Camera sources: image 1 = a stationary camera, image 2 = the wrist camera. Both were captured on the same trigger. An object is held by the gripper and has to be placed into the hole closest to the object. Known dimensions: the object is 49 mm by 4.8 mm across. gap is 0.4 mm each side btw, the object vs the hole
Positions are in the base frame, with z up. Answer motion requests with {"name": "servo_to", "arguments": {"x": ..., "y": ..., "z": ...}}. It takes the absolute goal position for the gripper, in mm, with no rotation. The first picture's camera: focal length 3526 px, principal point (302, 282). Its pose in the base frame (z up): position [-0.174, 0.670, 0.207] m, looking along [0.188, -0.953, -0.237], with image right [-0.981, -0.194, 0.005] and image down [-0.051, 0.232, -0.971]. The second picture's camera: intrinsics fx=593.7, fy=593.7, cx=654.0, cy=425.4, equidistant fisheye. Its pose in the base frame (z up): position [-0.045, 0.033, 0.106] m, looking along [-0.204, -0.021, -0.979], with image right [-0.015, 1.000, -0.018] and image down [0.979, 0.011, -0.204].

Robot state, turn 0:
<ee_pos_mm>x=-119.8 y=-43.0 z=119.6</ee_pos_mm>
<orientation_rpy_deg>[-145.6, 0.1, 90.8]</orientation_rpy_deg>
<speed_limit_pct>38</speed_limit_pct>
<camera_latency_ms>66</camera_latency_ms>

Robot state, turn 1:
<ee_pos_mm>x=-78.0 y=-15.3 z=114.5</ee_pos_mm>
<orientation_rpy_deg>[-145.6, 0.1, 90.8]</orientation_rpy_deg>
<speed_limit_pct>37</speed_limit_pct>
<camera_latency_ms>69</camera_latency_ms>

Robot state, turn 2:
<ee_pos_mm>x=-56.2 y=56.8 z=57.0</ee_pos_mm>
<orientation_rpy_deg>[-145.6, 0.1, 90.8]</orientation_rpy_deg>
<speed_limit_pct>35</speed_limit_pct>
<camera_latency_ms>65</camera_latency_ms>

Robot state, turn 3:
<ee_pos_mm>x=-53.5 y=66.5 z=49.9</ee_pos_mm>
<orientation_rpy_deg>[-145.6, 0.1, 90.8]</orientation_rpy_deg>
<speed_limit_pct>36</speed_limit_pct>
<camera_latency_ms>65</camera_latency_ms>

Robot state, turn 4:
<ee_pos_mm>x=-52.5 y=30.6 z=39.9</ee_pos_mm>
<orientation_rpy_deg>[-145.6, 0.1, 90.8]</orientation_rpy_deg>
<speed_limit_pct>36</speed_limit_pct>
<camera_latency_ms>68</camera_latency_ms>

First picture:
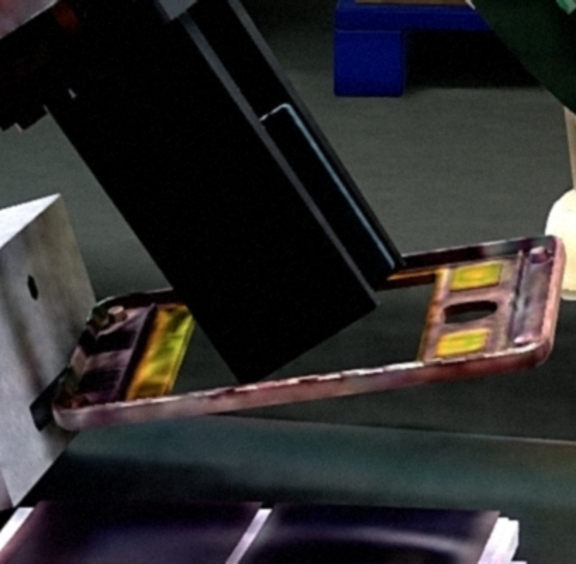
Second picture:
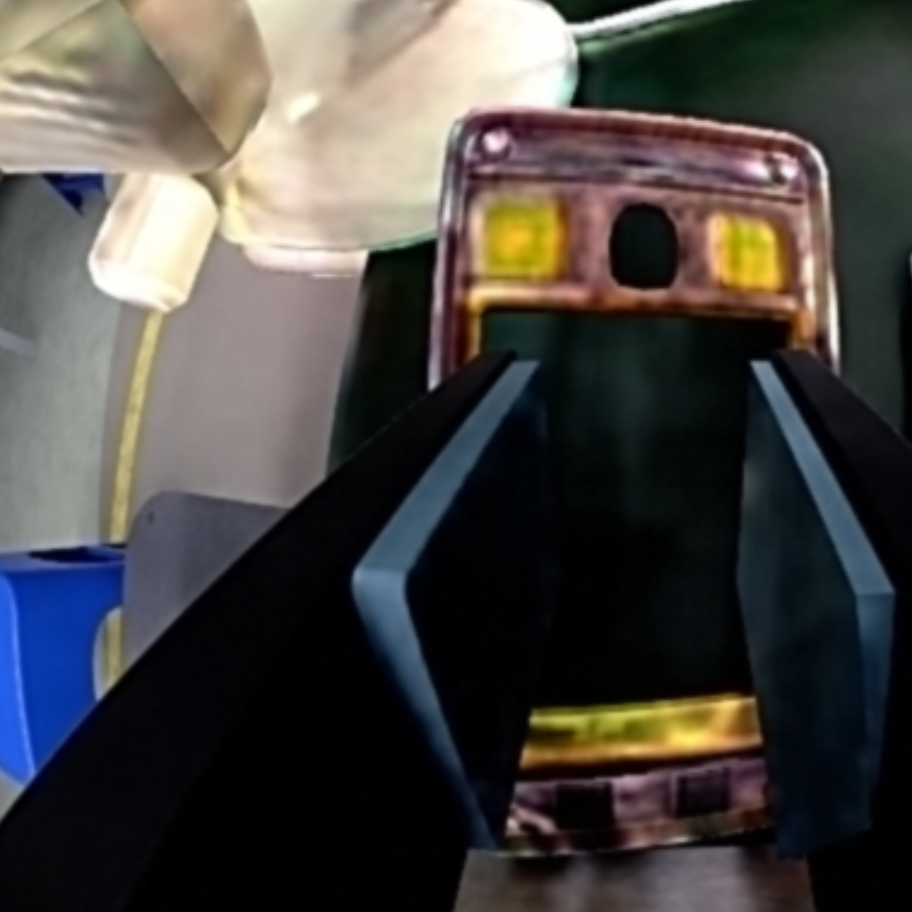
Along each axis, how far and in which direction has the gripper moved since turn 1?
x=25.5 y=45.9 z=-74.6
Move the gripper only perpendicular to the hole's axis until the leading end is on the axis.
{"name": "servo_to", "arguments": {"x": -53.5, "y": 32.4, "z": 37.0}}
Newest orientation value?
[-145.6, 0.1, 90.8]
